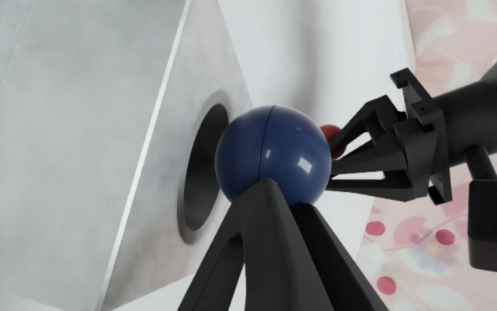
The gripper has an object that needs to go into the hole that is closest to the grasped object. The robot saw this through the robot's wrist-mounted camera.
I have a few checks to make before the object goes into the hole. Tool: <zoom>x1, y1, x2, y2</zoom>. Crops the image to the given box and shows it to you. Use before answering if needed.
<zoom>150, 0, 450, 300</zoom>
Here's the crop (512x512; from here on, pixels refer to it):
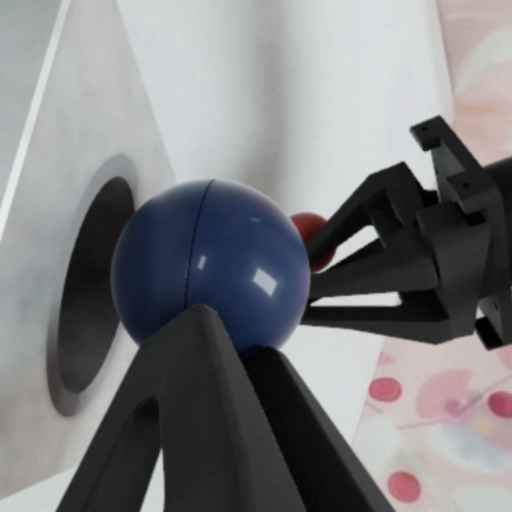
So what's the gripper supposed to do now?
Tilt the object's tail end 5° toward the bottom of the picture and 5° further from the camera, pivoting on its leading end. Shift the object 3.9 mm toward the bottom of the picture. Then guide it straight in.
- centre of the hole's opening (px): [102, 285]
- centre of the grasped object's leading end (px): [117, 267]
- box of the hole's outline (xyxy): [57, 176, 135, 394]
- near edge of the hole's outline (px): [65, 280]
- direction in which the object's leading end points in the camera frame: [-0.96, -0.10, 0.26]
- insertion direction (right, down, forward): [-0.97, -0.19, 0.17]
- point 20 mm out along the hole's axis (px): [207, 307]
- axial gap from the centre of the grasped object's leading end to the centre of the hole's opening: 2.2 mm
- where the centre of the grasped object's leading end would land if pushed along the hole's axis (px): [106, 264]
